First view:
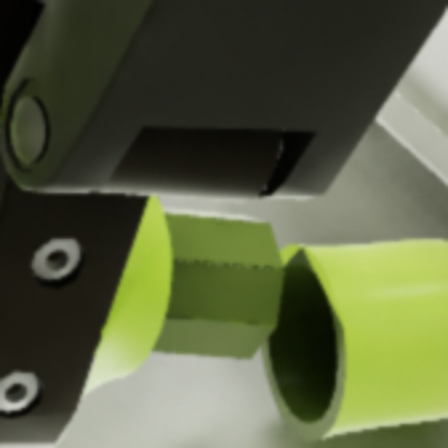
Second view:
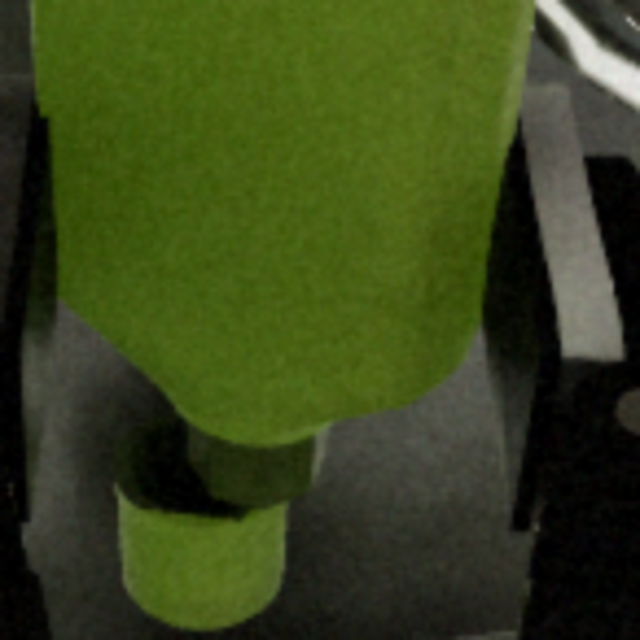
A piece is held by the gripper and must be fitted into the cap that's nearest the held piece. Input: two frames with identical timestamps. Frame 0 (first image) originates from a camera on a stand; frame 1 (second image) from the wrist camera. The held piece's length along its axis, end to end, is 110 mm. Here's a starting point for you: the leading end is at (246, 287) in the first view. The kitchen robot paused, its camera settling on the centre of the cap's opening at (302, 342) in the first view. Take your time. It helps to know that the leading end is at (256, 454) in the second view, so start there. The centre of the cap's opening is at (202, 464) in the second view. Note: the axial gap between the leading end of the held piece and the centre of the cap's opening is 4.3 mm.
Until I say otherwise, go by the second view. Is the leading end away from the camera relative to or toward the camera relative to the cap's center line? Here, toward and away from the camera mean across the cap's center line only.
toward
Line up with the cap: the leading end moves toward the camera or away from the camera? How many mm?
3.2 mm away
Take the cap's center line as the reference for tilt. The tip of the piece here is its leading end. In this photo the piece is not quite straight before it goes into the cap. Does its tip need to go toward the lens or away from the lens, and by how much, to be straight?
Toward the lens, 11.1°
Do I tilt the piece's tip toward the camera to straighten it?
Yes.
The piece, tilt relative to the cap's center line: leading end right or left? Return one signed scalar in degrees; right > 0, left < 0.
-0.8
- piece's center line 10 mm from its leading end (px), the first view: (159, 279)
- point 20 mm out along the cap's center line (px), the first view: (117, 362)
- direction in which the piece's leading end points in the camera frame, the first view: [0.86, 0.06, 0.51]
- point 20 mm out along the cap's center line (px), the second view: (202, 320)
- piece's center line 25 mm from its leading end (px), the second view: (263, 299)
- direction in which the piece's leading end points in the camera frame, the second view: [-0.01, 0.68, 0.73]
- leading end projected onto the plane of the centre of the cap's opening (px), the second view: (256, 484)
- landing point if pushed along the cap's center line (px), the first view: (285, 283)
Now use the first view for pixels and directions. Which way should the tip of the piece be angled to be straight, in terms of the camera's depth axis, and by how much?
Toward the camera, 6.5°
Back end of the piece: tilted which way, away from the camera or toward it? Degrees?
Toward the camera, 6.5°
